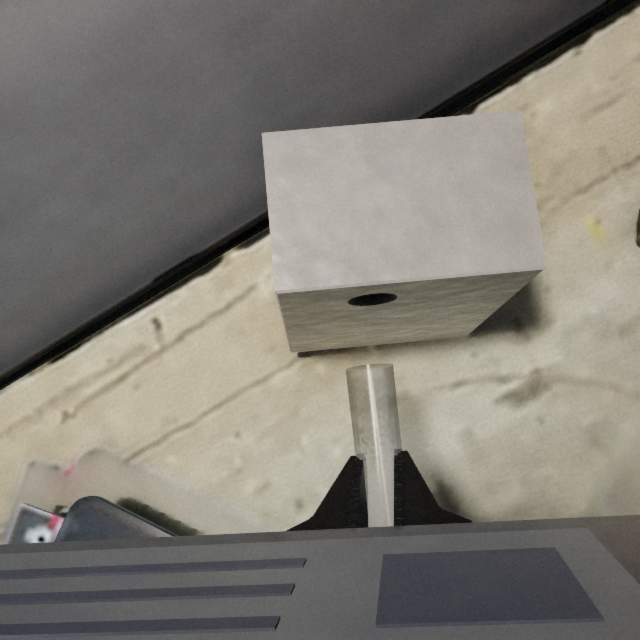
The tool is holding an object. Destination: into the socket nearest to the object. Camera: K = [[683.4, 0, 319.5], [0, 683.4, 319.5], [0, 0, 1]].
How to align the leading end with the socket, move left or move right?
Right

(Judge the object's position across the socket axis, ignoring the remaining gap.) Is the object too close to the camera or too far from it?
Too far
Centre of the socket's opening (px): (372, 299)
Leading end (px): (369, 367)
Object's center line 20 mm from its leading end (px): (379, 457)
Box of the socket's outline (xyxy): [347, 293, 397, 305]
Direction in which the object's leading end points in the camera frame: [-0.10, -0.97, 0.20]
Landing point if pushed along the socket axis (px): (362, 302)
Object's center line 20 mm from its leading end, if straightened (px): (379, 457)
